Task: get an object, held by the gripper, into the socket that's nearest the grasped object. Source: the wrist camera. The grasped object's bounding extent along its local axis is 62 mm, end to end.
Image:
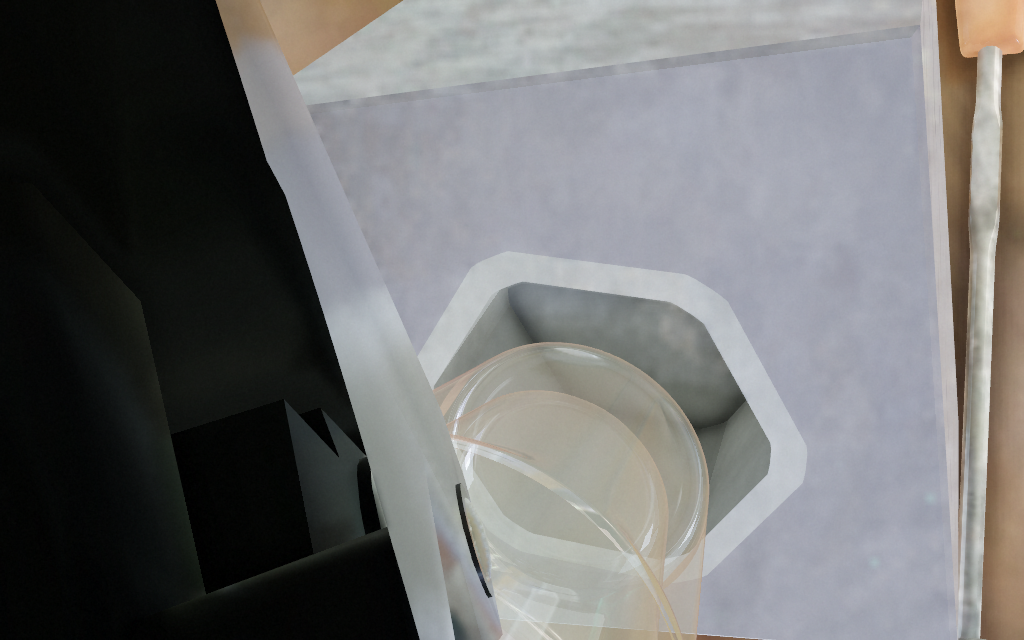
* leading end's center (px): (574, 466)
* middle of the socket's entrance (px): (594, 428)
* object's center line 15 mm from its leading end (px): (536, 523)
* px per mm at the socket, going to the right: 7.6
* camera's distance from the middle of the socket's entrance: 14.8 cm
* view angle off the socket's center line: 40°
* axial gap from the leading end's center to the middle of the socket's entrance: 5 mm
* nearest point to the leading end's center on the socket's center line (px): (584, 451)
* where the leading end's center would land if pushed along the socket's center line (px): (584, 442)

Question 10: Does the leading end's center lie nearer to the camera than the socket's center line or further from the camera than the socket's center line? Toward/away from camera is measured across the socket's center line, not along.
further

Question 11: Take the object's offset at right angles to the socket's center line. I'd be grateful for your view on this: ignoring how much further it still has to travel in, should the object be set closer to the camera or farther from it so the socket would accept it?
closer

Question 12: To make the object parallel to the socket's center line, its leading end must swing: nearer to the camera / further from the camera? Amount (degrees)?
10° nearer

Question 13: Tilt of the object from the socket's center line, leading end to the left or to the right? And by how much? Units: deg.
5° right

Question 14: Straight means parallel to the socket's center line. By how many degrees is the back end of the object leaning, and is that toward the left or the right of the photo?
5°, toward the left.
